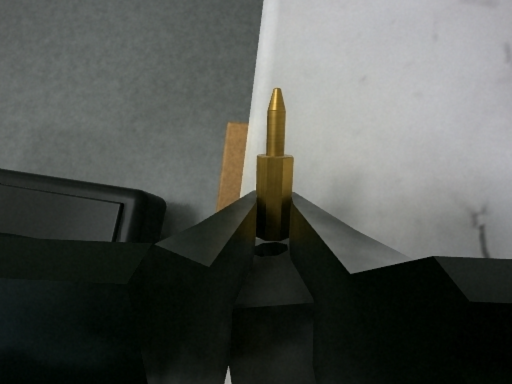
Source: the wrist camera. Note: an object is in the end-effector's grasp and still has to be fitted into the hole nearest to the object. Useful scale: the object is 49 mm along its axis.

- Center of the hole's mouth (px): (269, 248)
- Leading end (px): (272, 234)
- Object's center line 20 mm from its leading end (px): (274, 179)
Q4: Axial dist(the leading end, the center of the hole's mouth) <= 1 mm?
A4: No
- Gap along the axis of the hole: 5.2 mm
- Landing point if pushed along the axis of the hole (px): (273, 248)
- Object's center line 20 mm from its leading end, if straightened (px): (266, 179)
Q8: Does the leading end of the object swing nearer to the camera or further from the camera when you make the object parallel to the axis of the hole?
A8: Nearer
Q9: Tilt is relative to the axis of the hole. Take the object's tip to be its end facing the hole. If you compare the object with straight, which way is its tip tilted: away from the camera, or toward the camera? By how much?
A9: Away from the camera, 3 degrees
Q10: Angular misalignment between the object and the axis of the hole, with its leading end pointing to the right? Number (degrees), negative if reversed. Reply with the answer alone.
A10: -8
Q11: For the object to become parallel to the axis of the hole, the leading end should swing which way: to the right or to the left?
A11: Right
